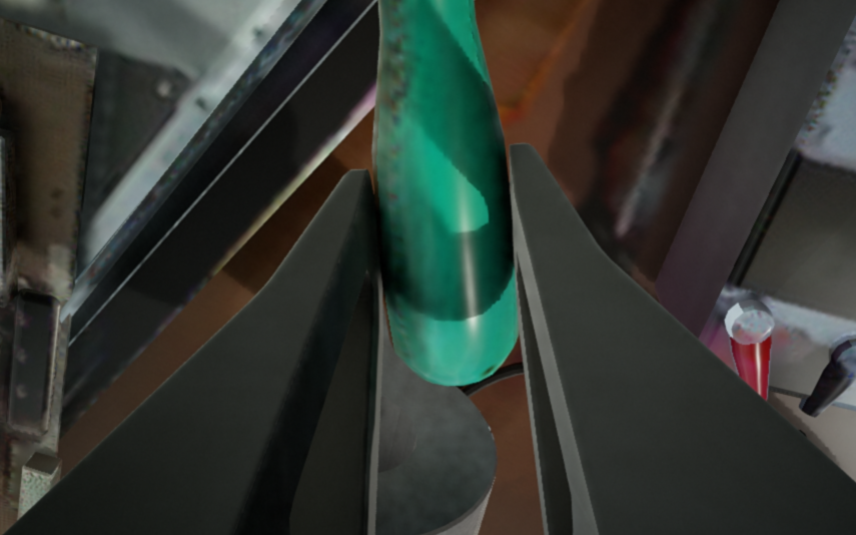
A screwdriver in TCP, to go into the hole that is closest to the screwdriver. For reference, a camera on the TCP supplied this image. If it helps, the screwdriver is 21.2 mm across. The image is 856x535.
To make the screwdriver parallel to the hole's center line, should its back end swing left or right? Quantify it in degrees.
14.7° right

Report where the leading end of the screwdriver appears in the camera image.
(456, 357)

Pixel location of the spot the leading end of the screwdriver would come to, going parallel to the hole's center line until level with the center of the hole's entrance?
(433, 446)

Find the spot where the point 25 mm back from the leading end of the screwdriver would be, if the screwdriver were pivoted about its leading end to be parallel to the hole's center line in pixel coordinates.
(490, 222)

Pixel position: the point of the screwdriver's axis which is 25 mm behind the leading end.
(446, 230)

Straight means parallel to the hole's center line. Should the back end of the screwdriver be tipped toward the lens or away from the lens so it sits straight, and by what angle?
Away from the lens, 8.7°

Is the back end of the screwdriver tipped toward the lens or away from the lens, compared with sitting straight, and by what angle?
Toward the lens, 8.7°

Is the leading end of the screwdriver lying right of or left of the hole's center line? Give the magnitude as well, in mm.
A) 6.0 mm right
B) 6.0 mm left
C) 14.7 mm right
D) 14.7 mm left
C

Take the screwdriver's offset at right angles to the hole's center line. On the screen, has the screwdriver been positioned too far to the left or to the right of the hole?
It has been positioned too far to the right.

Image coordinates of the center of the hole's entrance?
(350, 428)

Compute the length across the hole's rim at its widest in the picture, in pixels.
136

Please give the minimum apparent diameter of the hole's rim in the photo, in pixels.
85

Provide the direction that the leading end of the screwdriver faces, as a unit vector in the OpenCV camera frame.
[0.07, 0.81, 0.58]
